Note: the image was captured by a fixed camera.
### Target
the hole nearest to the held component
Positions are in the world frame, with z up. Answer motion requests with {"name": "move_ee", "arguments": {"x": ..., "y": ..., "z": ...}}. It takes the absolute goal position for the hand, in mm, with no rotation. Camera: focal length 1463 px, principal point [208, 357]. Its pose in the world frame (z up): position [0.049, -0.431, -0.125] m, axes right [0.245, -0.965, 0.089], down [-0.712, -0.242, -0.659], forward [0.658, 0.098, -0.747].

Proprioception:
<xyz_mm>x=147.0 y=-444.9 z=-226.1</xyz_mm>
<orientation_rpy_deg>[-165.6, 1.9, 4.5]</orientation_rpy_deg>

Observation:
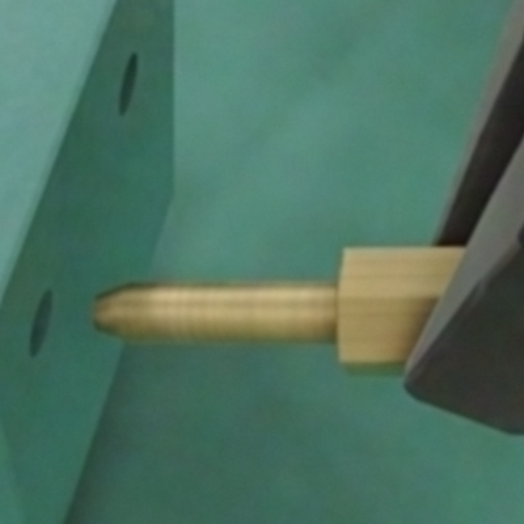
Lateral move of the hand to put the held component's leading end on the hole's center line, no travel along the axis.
{"name": "move_ee", "arguments": {"x": 144.1, "y": -444.9, "z": -226.4}}
